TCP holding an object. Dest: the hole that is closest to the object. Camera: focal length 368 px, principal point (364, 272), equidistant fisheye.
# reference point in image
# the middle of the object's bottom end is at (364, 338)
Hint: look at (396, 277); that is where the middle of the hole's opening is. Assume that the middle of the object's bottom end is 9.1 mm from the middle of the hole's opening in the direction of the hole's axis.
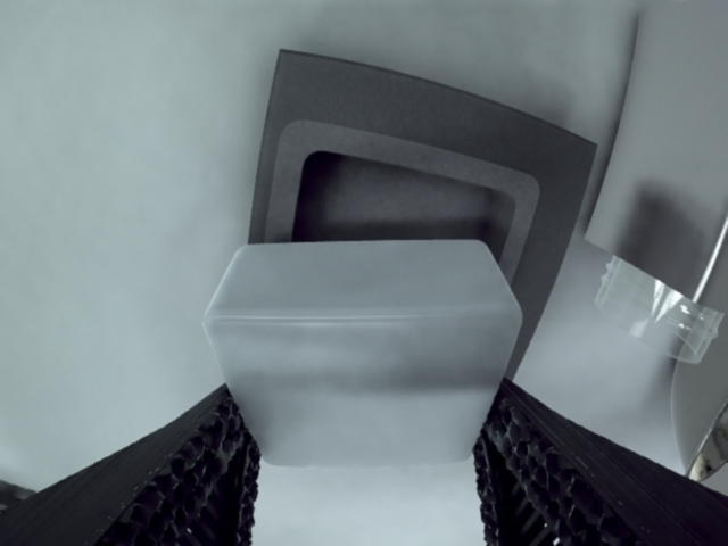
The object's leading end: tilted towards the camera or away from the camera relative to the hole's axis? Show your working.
If it were straight, the object would be seen about 34° from end-on
It's seen about 44° from end-on
Its rear end leans 44 - 34 = 10° away from the camera, so its leading end points towards the camera
Final answer: towards
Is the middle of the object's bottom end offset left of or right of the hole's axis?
left
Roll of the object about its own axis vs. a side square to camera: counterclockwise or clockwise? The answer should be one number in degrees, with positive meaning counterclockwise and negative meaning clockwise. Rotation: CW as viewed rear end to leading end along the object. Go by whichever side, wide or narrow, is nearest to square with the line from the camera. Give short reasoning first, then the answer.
Across its leading end, its midline runs from (255, 338) to (472, 334)
Square to the camera, that would run from (255, 337) to (472, 335)
So it's rolled about 1° counterclockwise
Final answer: 1
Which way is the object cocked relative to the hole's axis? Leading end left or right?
right
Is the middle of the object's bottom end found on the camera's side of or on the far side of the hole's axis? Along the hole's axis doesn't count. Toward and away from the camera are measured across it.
far side
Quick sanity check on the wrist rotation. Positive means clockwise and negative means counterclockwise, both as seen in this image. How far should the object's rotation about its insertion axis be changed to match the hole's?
14°
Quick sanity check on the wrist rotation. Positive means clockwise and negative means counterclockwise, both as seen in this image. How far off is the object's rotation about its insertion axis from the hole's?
-14°
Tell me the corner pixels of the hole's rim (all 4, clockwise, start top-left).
(305, 147), (519, 196), (459, 371), (275, 354)
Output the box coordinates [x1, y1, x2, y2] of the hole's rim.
[275, 147, 519, 371]
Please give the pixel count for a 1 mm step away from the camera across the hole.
3.2
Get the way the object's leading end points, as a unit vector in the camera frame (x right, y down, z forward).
[-0.01, -0.56, 0.83]
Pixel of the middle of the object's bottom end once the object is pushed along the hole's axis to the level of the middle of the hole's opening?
(360, 321)
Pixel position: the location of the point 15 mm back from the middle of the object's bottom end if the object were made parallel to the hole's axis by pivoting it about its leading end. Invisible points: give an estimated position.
(372, 372)
